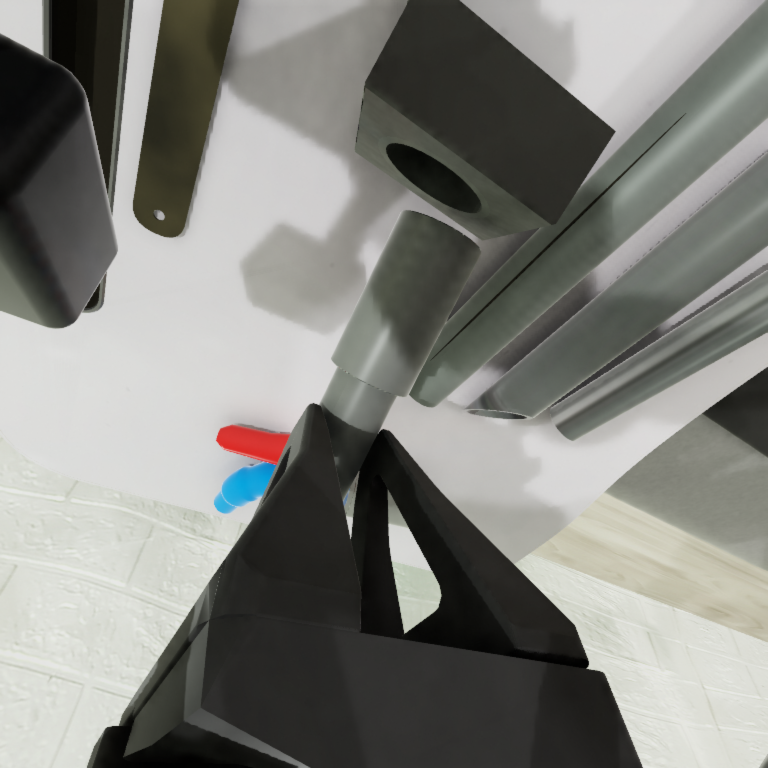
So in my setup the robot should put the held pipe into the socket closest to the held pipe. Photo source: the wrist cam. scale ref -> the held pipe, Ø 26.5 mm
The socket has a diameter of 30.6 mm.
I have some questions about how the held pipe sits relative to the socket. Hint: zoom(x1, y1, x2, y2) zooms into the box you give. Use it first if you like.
zoom(260, 60, 700, 500)
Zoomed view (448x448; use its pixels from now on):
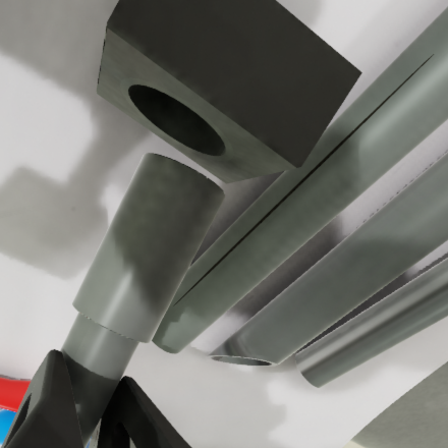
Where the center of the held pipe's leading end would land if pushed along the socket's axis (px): (201, 147)
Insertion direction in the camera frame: [0.52, -0.84, -0.16]

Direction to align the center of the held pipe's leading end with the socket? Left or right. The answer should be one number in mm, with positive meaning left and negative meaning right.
+9

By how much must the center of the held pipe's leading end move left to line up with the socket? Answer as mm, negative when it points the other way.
+9
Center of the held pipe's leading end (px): (184, 176)

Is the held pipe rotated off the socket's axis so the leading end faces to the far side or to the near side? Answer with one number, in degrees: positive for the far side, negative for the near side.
+1
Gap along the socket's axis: 9 mm
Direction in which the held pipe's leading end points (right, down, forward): [0.45, -0.88, -0.15]
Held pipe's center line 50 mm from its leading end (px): (108, 328)
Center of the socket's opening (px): (176, 122)

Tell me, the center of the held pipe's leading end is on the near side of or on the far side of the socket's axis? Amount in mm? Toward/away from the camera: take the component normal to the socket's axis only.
Far side, 6 mm

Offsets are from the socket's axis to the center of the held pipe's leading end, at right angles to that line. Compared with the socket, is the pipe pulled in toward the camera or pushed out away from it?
Pushed out
